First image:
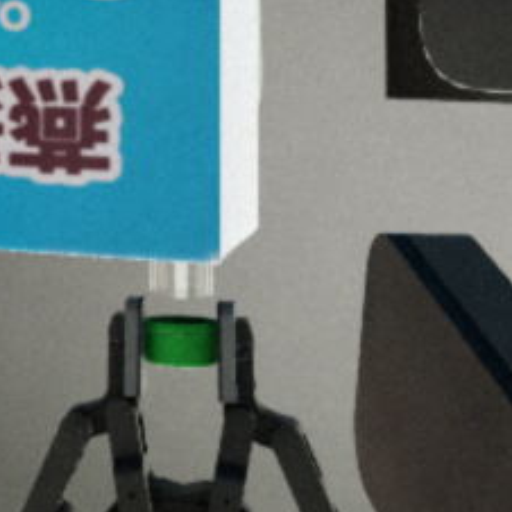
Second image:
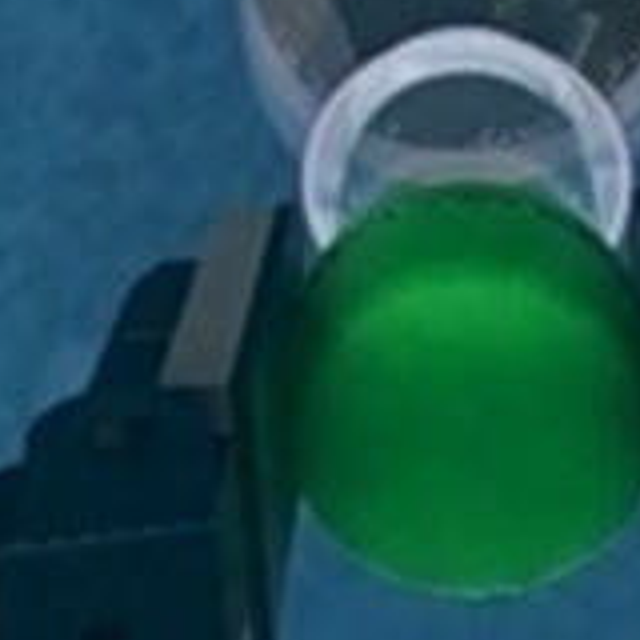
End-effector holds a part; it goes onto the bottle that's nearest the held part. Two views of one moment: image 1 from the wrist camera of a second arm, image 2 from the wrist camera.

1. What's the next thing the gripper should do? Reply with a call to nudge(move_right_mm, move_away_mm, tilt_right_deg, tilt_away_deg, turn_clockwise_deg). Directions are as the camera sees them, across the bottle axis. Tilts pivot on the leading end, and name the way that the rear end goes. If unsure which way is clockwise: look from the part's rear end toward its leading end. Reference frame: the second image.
nudge(0.0, -1.6, -1, 4, 0)
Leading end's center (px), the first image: (181, 319)
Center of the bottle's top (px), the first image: (180, 293)
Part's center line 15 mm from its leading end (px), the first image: (181, 357)
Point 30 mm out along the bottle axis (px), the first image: (180, 368)
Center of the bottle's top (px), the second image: (467, 266)
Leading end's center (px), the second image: (468, 343)
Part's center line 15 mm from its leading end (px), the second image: (472, 429)
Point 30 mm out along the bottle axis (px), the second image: (469, 453)
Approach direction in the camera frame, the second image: [0.05, -0.39, 0.92]
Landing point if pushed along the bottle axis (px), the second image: (467, 282)
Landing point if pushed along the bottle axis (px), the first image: (181, 292)

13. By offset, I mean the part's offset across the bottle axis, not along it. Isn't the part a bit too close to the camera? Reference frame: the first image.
No

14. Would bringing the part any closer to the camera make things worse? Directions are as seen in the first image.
No
